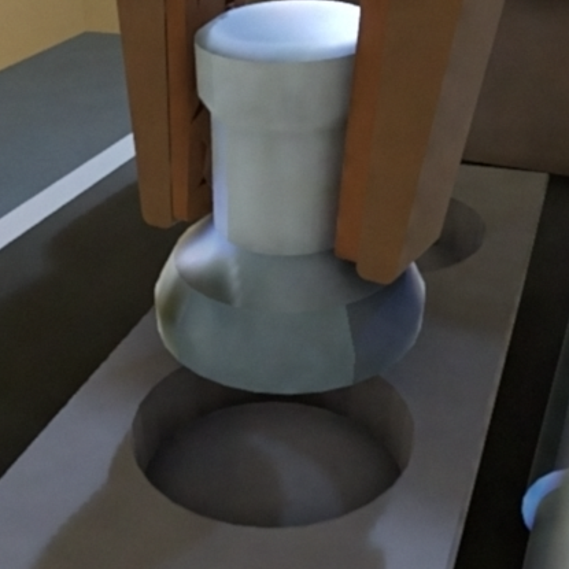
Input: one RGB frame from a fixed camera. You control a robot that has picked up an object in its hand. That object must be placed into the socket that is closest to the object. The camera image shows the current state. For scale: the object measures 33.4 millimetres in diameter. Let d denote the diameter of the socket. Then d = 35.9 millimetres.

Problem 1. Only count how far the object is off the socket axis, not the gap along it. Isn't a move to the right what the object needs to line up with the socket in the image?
No
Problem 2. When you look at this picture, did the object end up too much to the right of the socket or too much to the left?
right
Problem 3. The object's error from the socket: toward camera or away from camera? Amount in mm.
Away from camera, 10.4 mm.
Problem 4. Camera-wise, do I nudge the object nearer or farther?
nearer
